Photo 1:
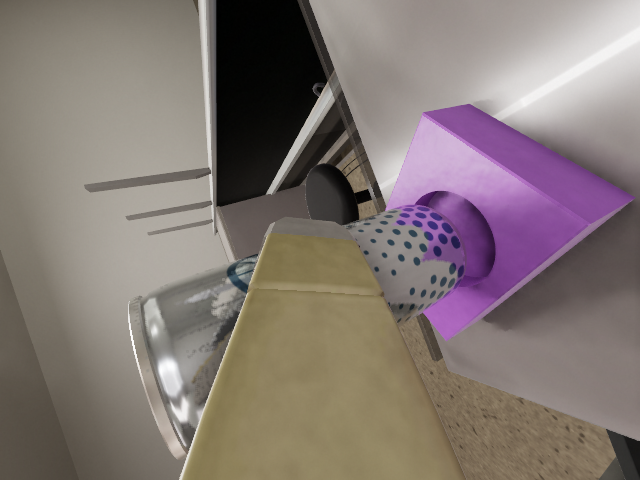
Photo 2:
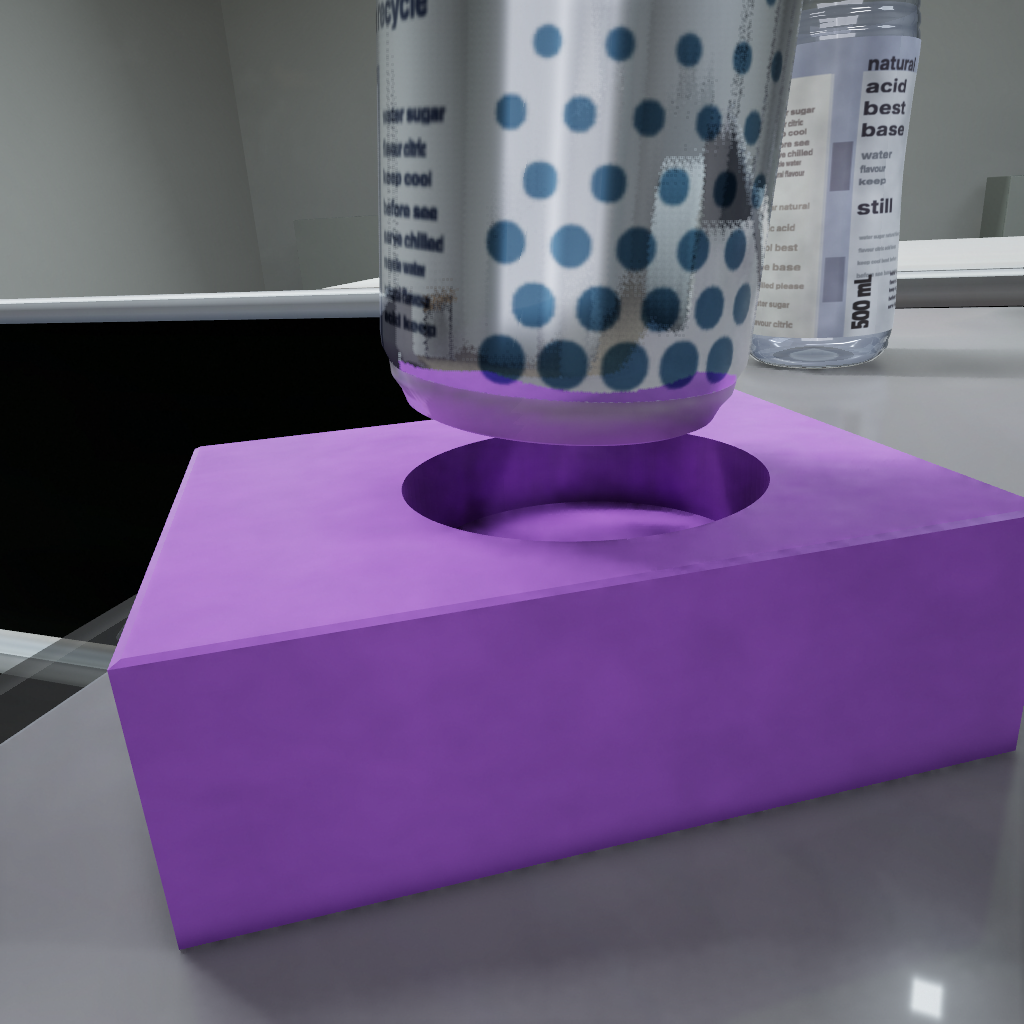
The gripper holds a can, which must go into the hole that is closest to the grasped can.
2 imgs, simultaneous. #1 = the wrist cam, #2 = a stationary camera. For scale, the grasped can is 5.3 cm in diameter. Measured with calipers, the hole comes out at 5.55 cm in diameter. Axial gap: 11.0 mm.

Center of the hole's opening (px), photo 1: (445, 239)
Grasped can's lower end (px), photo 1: (427, 247)
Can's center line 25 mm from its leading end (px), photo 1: (395, 262)
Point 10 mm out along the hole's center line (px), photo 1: (432, 245)
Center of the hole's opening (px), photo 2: (581, 473)
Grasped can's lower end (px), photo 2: (558, 403)
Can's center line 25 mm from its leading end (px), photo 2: (570, 228)
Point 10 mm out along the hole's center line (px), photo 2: (580, 409)
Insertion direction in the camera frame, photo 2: [0.06, 0.94, 0.34]
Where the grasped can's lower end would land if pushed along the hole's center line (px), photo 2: (561, 473)
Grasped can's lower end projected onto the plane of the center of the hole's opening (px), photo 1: (441, 241)

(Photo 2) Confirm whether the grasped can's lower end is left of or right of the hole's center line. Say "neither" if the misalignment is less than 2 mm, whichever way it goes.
Left

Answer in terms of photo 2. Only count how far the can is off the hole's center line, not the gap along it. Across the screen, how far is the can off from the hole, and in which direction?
3.1 mm to the left

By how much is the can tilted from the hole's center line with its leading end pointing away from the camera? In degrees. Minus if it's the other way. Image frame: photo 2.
+1

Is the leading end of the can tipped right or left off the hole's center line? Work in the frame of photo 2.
Left

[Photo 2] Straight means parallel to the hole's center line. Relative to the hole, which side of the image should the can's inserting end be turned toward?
Right

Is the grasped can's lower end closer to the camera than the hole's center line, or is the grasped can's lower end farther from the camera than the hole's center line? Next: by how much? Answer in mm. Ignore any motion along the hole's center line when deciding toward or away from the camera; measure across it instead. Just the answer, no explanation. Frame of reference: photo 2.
0.4 mm farther
